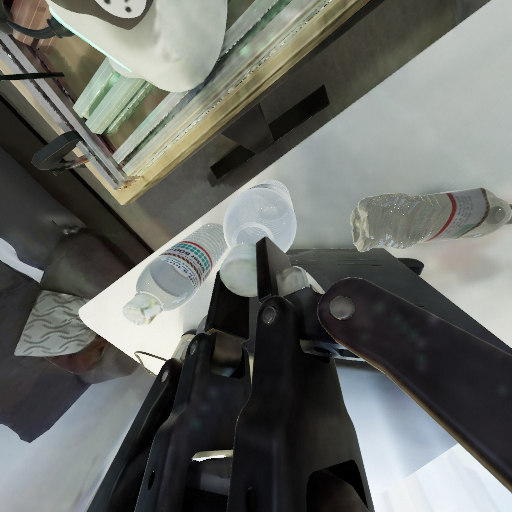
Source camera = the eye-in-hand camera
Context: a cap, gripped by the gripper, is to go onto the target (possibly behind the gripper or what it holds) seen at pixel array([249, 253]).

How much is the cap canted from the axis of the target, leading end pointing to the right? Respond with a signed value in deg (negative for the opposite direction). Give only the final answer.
-0.3

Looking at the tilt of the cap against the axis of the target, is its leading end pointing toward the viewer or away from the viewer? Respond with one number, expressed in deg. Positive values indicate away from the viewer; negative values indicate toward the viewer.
-0.4

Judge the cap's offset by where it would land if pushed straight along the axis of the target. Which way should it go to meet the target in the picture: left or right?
Left

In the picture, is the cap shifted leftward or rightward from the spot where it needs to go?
It's shifted rightward.

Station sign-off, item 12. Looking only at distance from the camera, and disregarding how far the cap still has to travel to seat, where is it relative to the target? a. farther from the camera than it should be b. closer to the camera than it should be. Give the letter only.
a

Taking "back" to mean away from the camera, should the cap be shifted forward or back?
forward

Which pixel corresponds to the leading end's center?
[249, 264]

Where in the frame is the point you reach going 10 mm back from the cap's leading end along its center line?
[245, 274]
